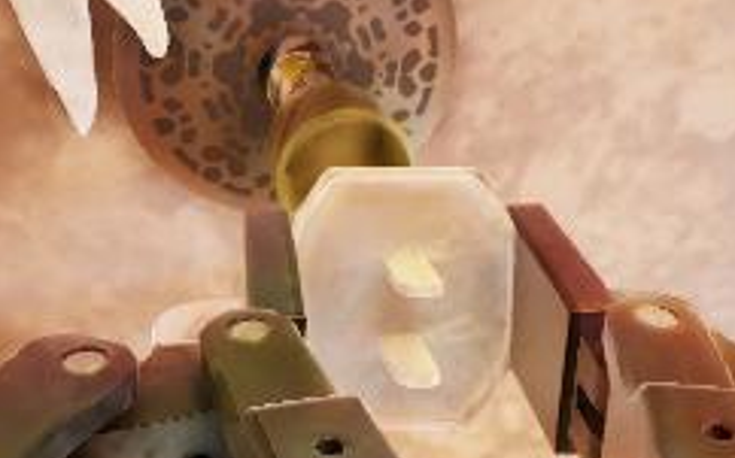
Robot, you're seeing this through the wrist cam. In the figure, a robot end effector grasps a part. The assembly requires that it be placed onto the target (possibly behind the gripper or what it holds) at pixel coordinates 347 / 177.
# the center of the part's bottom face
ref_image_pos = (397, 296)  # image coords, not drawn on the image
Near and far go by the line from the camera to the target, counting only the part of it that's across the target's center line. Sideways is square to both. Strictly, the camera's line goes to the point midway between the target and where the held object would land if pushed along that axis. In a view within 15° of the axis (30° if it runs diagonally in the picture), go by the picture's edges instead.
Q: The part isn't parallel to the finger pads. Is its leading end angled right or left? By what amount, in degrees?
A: 0°
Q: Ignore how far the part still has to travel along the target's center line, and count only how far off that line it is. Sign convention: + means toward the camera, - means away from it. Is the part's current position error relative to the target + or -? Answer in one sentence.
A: The error is +.
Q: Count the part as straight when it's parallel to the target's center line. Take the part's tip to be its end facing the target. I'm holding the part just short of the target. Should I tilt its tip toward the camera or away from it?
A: Toward the camera.
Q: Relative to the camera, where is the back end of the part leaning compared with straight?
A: Toward the camera
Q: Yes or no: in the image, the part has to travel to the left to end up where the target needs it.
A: No
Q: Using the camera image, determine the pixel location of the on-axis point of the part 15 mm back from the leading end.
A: (416, 328)
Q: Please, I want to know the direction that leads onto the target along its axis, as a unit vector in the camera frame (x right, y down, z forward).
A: [-0.14, -0.37, 0.92]
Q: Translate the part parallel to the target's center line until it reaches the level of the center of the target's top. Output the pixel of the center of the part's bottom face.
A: (328, 152)
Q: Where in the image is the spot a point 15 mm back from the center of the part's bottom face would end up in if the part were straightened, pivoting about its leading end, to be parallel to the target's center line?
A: (423, 348)
